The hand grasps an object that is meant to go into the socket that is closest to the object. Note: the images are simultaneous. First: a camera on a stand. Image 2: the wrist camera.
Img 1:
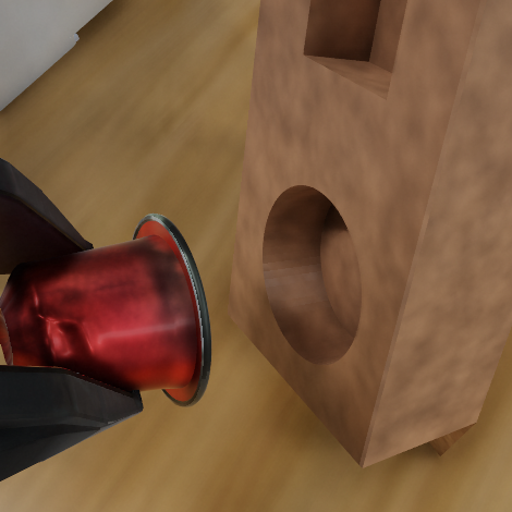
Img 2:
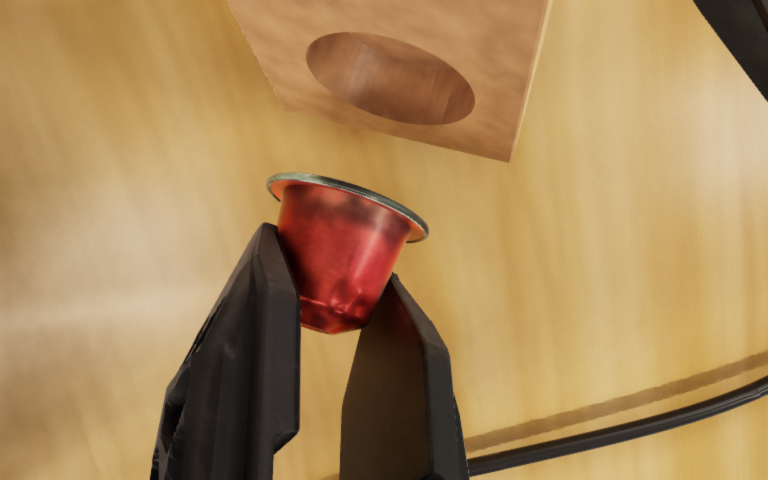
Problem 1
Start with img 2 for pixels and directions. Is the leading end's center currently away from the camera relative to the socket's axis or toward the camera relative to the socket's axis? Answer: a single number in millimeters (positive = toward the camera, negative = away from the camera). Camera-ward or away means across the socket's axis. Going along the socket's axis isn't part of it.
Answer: -4.1
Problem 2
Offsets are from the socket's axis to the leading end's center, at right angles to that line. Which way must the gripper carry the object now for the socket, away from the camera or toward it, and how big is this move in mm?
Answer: Toward the camera, 4.1 mm.
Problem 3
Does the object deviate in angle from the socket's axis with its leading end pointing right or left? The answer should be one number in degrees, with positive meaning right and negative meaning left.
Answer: 0
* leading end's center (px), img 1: (171,311)
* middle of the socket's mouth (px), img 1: (307,277)
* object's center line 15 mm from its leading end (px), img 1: (86,325)
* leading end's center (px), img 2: (348,206)
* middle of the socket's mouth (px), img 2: (389,83)
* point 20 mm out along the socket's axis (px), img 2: (363,165)
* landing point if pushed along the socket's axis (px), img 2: (385,90)
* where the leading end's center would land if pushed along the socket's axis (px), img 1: (301,289)
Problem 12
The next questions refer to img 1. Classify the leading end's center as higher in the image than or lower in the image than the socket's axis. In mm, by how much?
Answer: 2.5 mm lower
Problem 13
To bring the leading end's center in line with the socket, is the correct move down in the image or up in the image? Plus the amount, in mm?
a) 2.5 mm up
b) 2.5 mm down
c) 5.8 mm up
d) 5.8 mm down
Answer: a
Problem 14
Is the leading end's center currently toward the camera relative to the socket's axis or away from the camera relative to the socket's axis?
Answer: away
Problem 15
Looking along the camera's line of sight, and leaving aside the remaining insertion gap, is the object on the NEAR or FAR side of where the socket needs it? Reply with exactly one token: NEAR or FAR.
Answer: FAR
